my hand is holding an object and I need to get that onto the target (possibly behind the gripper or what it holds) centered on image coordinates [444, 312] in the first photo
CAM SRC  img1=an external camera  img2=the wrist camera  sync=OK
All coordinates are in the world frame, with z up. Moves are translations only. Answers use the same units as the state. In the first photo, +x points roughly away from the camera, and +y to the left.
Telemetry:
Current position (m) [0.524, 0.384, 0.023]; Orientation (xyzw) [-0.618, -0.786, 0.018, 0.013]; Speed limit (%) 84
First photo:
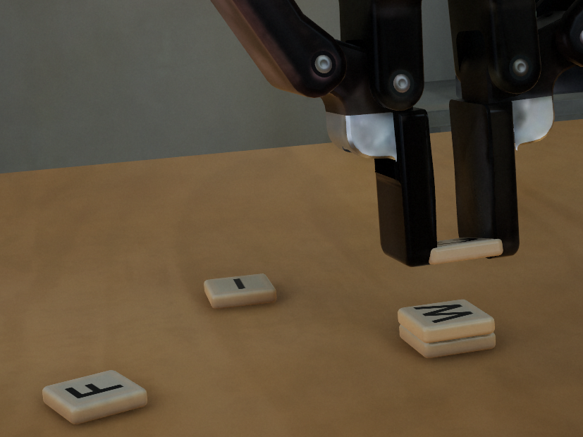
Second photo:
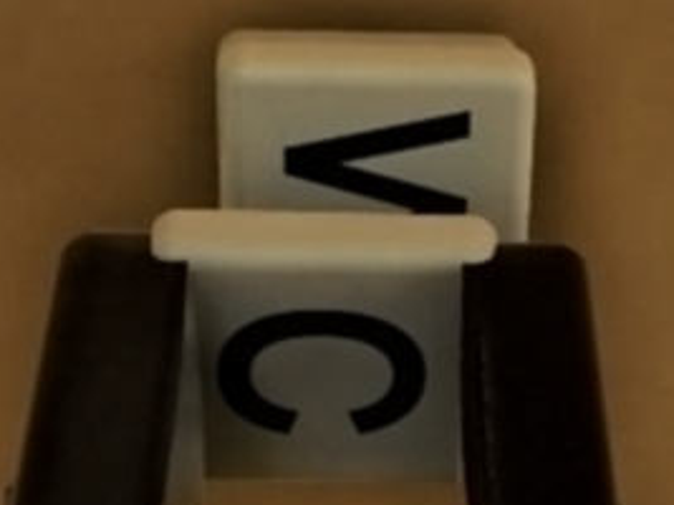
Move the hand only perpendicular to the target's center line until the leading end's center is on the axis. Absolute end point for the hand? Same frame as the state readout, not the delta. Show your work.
Now at [0.524, 0.384, 0.023]
Move by [-0.001, 0.003, 0.000]
x: 0.524 - 0.001 = 0.523
y: 0.384 + 0.003 = 0.387
z: 0.023 + 0.000 = 0.023
Final answer: [0.523, 0.387, 0.023]
